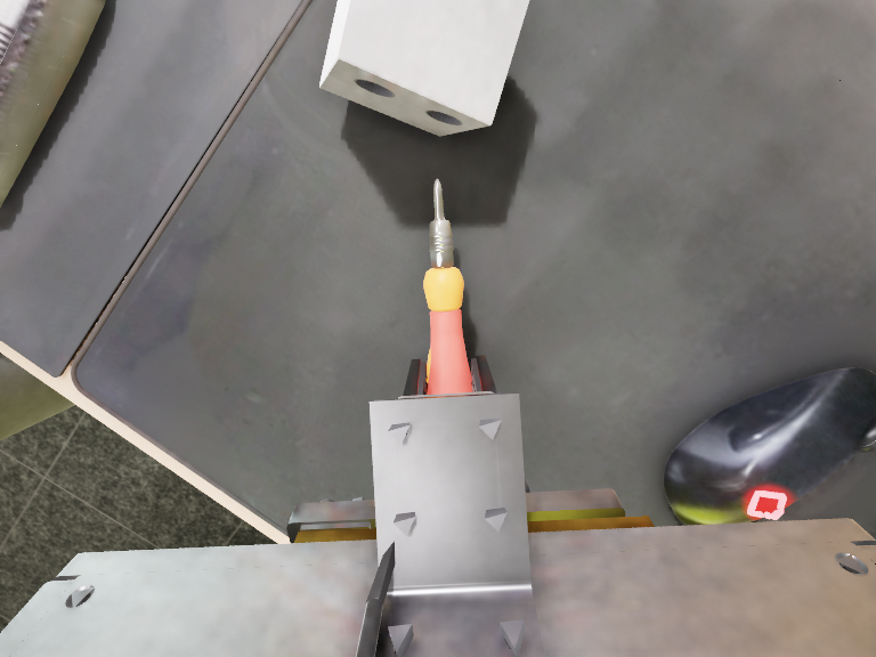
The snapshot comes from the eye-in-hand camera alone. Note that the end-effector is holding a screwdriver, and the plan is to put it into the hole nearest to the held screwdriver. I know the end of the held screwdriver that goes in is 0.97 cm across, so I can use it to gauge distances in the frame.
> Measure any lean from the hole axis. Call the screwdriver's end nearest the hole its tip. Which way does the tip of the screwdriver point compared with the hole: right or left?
Left

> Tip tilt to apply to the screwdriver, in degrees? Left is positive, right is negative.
-20°

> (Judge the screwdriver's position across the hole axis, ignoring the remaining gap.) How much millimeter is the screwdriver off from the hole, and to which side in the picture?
3.9 mm to the right

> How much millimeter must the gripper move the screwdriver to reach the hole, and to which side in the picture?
3.9 mm to the left

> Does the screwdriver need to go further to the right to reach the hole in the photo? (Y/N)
N

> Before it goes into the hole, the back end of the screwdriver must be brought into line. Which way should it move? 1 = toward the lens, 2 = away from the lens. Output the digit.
2

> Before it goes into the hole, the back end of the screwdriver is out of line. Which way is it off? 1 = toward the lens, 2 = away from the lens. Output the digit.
1
